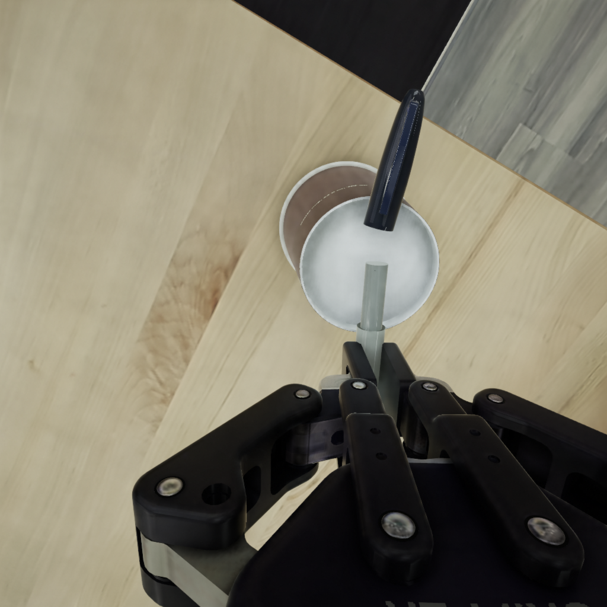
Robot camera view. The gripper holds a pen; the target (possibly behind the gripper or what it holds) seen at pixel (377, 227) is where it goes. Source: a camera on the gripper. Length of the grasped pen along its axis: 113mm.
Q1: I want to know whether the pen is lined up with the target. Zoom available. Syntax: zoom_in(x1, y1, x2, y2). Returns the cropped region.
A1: zoom_in(310, 200, 450, 340)
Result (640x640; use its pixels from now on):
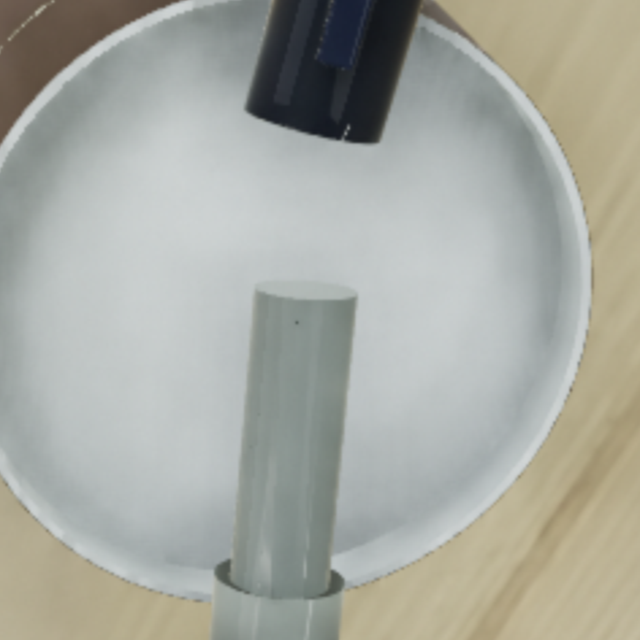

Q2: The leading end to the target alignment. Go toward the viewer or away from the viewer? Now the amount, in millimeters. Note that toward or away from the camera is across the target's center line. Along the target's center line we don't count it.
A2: Unclear from this view: probably between 3.0 mm away and 13.0 mm away. I'd look again from closer, or from another side.

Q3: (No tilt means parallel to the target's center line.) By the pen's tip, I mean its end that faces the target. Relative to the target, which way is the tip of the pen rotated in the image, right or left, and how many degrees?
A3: Left, 11 degrees

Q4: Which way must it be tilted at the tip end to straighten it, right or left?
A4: right

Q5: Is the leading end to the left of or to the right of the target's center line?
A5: right

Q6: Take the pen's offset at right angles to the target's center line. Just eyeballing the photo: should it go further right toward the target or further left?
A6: It should go further left.
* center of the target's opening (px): (310, 127)
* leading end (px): (305, 289)
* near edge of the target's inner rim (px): (308, 133)
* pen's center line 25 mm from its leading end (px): (280, 559)
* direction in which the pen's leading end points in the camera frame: [0.04, -0.96, -0.29]
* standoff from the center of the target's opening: 12.8 mm
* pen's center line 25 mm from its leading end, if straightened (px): (229, 549)
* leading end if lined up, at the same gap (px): (271, 266)
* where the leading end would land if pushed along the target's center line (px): (347, 145)
